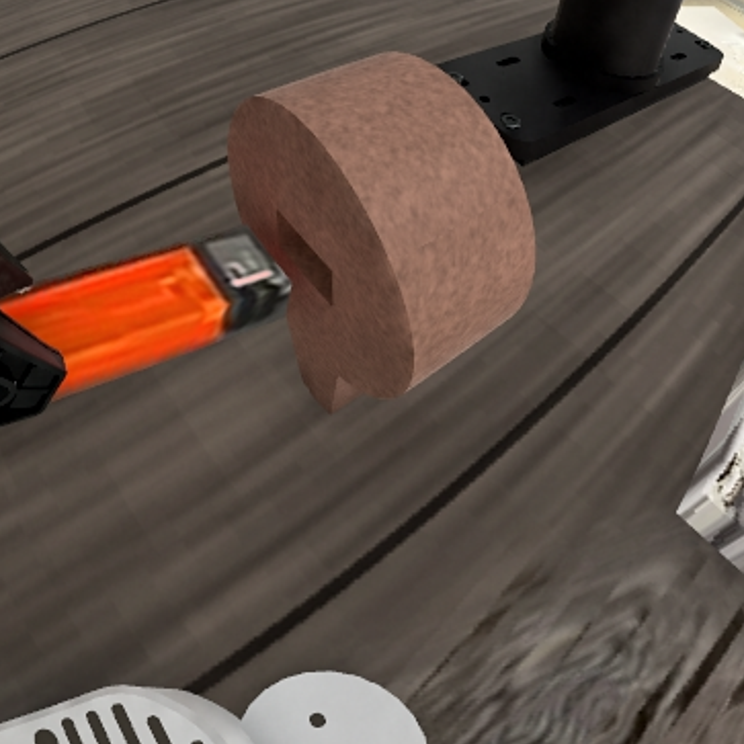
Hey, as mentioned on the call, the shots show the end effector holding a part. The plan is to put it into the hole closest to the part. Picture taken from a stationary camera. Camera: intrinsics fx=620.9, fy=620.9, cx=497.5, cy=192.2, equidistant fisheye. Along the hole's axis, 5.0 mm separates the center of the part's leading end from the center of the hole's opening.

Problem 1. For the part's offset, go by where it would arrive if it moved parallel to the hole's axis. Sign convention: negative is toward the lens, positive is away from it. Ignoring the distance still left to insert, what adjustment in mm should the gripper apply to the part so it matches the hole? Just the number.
-15.9
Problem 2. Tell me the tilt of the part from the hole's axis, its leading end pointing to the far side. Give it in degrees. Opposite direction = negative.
10
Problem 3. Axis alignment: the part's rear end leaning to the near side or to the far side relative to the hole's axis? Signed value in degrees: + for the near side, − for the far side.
10
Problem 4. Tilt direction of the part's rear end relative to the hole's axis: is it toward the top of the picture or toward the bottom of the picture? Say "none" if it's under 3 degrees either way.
up
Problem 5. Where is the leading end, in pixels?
[265, 270]
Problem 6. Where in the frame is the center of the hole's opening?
[303, 257]
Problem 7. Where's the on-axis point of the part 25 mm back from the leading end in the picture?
[174, 298]
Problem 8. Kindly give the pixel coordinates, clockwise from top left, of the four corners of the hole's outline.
[276, 207], [332, 271], [332, 307], [279, 245]
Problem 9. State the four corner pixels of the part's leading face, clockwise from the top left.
[246, 224], [292, 282], [285, 317], [241, 259]
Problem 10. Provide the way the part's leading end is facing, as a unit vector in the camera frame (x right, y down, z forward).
[0.63, -0.20, 0.75]
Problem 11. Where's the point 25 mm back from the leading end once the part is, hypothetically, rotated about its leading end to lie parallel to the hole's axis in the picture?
[177, 316]
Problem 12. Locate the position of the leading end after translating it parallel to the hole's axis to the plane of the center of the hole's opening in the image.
[282, 261]
